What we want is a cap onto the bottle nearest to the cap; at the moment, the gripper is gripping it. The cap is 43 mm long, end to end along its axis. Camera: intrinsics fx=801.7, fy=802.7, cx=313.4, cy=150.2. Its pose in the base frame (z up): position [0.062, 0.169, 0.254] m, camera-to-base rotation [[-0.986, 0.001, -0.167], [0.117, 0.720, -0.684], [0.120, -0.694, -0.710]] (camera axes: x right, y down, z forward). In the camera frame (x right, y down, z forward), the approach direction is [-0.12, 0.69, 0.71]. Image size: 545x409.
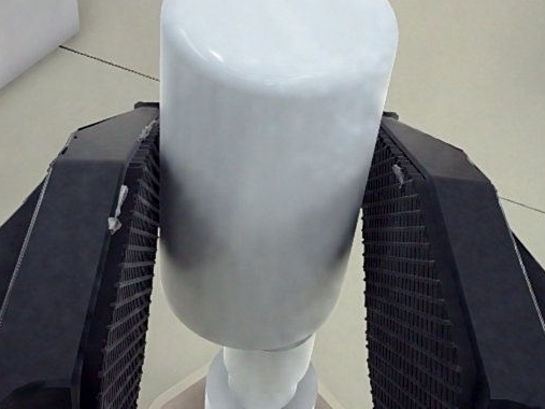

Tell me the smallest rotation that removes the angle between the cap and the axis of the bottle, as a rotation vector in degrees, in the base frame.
[-1, 0, 0]
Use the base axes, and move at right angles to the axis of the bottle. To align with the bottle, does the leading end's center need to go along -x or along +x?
-x
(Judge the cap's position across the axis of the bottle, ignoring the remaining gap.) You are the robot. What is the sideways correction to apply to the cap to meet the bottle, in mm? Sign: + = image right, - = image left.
+3.7 mm
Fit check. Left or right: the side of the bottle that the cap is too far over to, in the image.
Left
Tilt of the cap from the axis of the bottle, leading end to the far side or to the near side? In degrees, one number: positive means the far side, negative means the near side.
-1
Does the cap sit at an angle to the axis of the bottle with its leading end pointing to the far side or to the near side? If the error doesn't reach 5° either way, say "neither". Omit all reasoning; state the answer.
neither
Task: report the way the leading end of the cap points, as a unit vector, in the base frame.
[0.01, 0.02, -1.00]
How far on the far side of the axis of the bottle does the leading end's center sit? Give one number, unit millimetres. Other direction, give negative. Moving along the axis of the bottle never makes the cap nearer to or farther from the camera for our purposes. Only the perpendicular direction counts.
-6.7
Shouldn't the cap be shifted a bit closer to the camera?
No
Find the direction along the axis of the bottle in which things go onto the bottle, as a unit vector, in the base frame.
[0.00, 0.00, -1.00]
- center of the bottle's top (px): [273, 307]
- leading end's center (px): [252, 272]
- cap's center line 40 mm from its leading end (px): [280, 23]
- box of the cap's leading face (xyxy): [159, 203, 341, 352]
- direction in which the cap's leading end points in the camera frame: [-0.12, 0.71, 0.69]
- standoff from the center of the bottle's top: 17.6 mm
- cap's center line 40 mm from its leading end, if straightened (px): [279, 29]
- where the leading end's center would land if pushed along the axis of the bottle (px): [244, 342]
